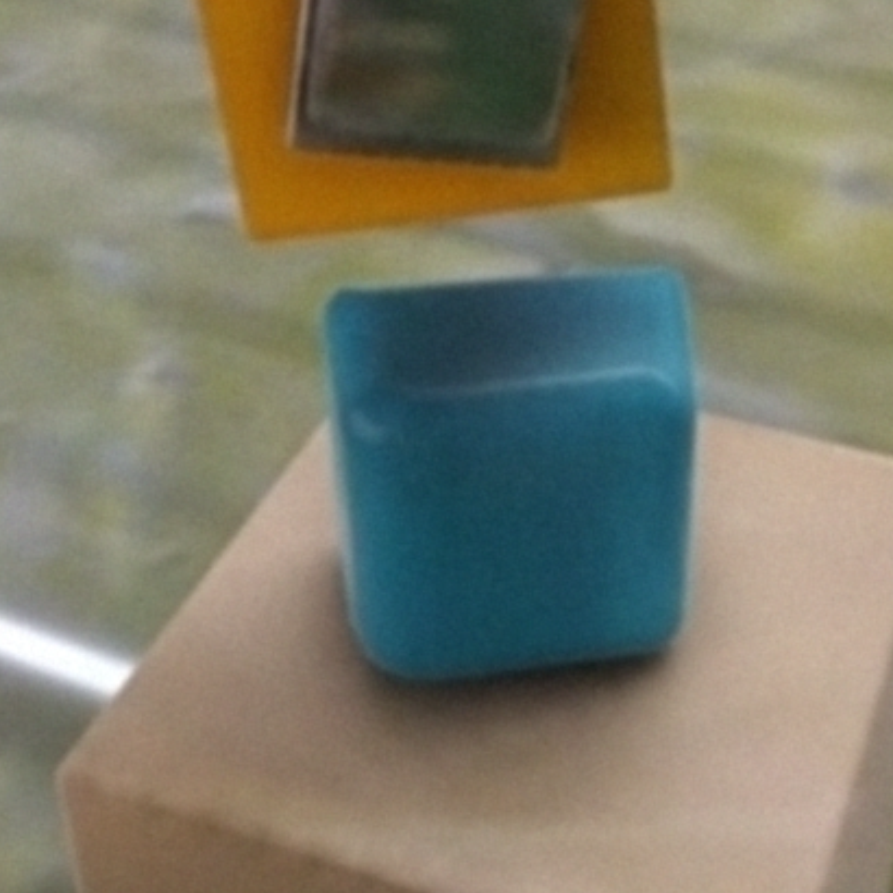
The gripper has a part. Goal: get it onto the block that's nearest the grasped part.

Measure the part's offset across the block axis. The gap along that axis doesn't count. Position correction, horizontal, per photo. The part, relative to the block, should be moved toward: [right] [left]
Right
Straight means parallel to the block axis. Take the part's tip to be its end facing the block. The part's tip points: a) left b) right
b
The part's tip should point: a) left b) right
a
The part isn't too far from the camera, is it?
Yes, it is.
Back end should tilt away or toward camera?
toward
